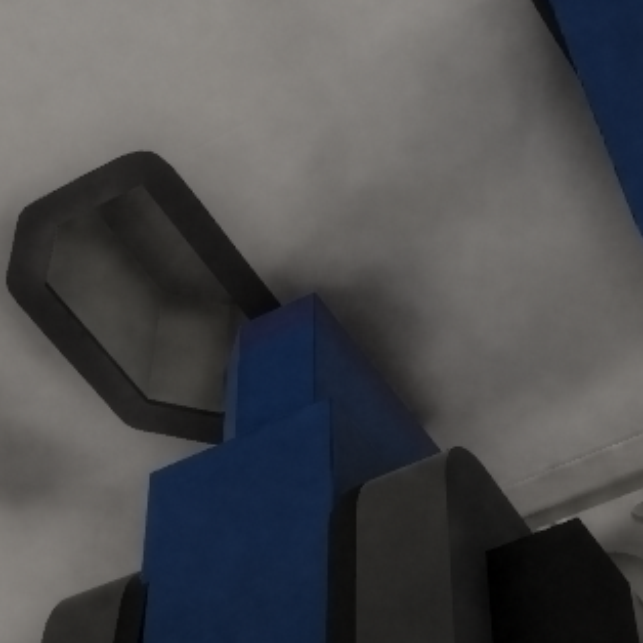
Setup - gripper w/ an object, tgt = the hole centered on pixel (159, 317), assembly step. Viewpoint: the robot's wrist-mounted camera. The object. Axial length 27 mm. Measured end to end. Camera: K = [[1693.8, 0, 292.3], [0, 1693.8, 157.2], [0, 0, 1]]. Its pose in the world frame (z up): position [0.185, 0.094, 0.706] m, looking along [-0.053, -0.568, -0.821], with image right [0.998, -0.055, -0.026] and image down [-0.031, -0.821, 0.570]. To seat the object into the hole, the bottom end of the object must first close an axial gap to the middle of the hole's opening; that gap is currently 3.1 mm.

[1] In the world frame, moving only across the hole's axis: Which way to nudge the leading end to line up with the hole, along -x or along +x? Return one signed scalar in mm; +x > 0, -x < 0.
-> -10.8
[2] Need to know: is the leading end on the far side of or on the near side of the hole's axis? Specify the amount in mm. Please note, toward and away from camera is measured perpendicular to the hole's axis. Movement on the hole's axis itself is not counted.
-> Far side, 3.5 mm
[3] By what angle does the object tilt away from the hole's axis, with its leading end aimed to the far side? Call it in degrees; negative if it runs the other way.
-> -4
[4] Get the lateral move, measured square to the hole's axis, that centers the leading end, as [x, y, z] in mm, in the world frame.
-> [-10.8, 4.9, 0.0]
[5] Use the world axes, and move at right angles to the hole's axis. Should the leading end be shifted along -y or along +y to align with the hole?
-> +y
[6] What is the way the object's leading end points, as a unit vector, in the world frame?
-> [-0.02, 0.06, -1.00]
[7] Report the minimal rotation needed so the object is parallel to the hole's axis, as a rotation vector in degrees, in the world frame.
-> [-4, -1, 0]
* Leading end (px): (332, 403)
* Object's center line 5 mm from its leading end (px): (333, 463)
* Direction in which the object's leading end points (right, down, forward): [0.01, -0.62, 0.78]
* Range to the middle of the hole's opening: 10.9 cm
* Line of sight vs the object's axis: 47 degrees
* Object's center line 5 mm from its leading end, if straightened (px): (332, 459)
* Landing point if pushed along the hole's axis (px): (333, 370)
